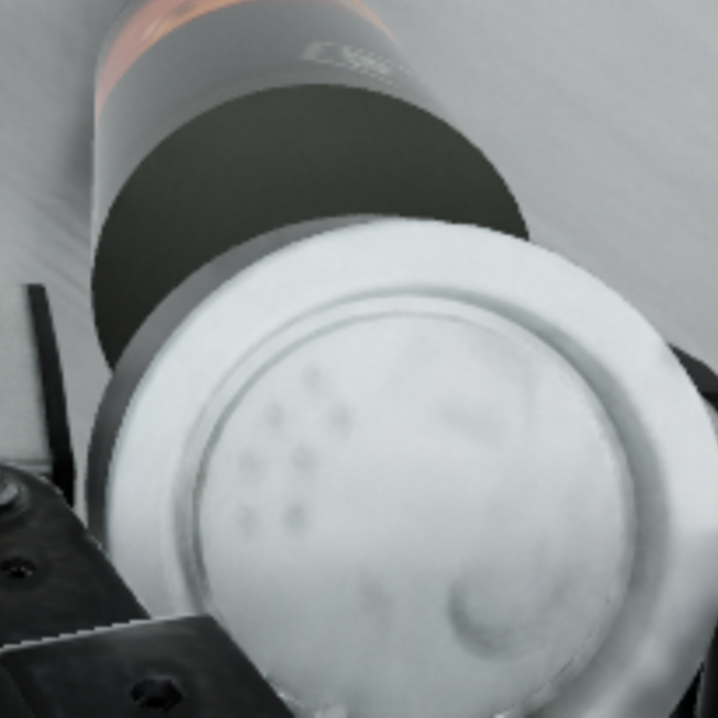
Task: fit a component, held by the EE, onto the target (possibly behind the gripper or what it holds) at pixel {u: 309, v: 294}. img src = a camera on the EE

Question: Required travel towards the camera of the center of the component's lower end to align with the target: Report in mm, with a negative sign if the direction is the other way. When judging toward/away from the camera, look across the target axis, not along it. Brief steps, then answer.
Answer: Leading end at (366, 494), target at (309, 294)
Gap along the axis ≈ 39.9 mm
Pushed straight on, it lands at (307, 299)
Its miss has a component of 4.7 px further from the camera
Scale that way ≈ 10.09 px/mm
Offset = 4.7 / 10.09 = 0.5 mm
So: 0.5

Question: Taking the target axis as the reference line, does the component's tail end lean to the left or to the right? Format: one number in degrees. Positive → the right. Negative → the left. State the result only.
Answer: 11

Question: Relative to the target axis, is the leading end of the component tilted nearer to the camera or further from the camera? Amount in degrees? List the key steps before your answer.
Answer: Leading end at (366, 494)
10 mm back along its center line: (405, 523)
If it were straight, that would be at (386, 562)
The difference has a component of 30.0 px nearer to the camera
At about 13.66 px/mm, that's 30.0 / 13.66 = 2.2 mm
Its tail end leans asin(2.2 / 10) = 13° that way, so its leading end points further from the camera
So: further, 13°

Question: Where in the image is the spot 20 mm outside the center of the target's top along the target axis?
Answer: (334, 378)
